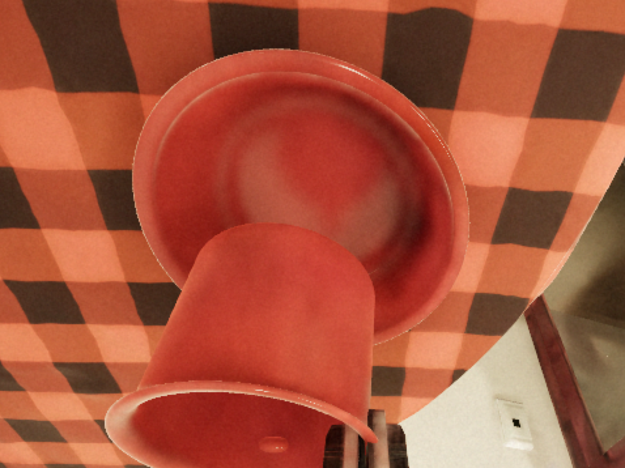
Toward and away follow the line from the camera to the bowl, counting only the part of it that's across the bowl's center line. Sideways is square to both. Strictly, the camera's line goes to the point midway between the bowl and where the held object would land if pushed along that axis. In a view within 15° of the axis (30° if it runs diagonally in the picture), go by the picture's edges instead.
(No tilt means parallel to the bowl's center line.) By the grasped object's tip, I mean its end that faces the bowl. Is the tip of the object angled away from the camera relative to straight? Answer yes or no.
no

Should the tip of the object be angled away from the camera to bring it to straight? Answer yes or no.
yes

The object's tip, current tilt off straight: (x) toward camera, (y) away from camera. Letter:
x

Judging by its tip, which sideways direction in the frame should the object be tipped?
Right

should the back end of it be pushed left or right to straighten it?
left

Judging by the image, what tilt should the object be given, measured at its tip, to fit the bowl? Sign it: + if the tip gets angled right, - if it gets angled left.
2°

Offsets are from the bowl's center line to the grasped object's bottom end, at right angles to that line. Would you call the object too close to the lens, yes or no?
No

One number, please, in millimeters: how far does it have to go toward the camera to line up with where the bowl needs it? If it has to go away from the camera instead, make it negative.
+9 mm

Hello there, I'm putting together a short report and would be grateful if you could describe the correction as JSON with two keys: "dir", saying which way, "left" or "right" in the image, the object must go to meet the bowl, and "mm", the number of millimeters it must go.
{"dir": "right", "mm": 3}

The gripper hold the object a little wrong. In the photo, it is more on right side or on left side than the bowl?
Left side

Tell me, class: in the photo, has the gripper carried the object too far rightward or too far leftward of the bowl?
It has carried it too far leftward.
